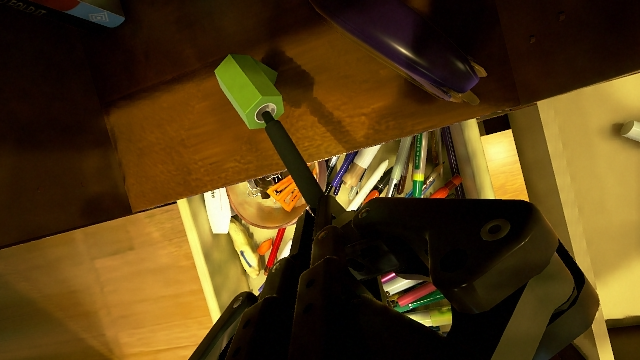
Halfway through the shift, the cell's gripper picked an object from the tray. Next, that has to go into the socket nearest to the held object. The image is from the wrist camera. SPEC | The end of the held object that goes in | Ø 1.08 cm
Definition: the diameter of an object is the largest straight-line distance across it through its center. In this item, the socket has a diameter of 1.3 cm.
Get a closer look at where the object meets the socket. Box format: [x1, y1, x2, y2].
[230, 100, 330, 200]
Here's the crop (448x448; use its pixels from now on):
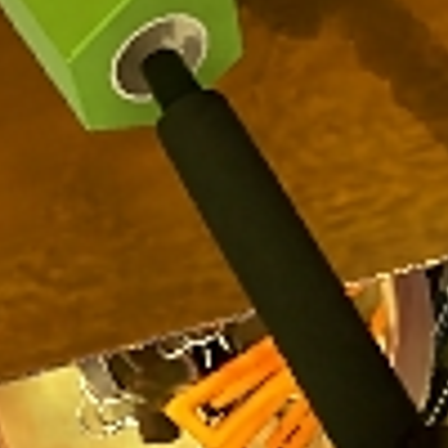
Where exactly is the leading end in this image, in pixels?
[159, 62]
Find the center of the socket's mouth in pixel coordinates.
[160, 58]
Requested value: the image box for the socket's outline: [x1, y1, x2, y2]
[115, 19, 203, 96]
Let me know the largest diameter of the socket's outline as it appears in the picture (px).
98 px
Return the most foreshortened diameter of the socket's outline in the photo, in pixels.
63 px
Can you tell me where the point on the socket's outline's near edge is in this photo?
[140, 32]
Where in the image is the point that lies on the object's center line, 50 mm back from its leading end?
[336, 361]
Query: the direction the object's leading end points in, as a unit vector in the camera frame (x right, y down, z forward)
[-0.48, -0.78, 0.39]
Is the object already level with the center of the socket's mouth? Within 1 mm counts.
yes
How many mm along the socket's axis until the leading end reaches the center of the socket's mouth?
1 mm
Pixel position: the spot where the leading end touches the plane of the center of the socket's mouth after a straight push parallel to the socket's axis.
[157, 60]
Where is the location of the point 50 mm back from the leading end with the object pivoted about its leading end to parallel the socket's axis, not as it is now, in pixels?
[366, 339]
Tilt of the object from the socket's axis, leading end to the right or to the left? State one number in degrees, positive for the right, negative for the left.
5
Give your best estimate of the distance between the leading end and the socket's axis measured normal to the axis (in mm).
0 mm
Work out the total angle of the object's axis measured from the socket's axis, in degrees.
5°
